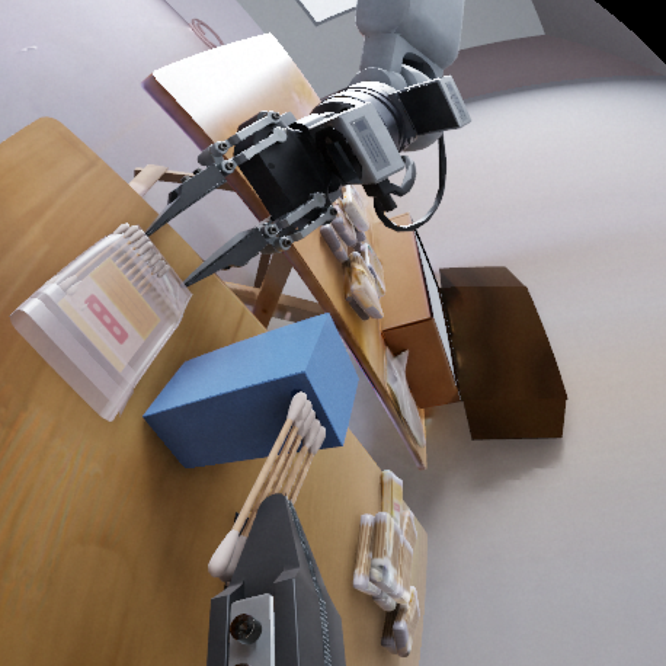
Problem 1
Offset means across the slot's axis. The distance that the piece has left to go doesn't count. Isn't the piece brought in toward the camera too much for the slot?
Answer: Yes
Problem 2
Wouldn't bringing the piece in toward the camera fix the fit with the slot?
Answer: No
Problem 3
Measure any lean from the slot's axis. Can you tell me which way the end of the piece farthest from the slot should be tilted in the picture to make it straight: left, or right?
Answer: Right
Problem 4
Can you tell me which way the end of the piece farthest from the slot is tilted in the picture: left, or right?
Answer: Left
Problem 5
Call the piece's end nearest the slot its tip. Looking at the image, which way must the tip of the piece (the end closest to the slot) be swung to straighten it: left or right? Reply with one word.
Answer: left
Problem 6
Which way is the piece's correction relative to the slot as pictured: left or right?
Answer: Left
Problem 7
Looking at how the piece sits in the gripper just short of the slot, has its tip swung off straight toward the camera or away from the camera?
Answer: Its tip has swung 3° toward the camera.
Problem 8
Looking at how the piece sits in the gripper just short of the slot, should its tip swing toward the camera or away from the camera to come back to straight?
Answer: Its tip should swing 3° away from the camera.
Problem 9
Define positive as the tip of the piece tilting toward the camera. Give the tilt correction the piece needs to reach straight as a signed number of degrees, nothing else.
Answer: -3
